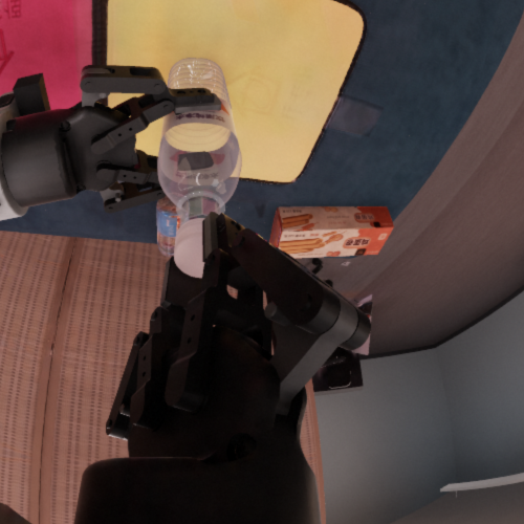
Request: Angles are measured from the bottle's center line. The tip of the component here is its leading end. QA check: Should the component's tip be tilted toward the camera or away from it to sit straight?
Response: The tip should be tilted 16° toward the camera.
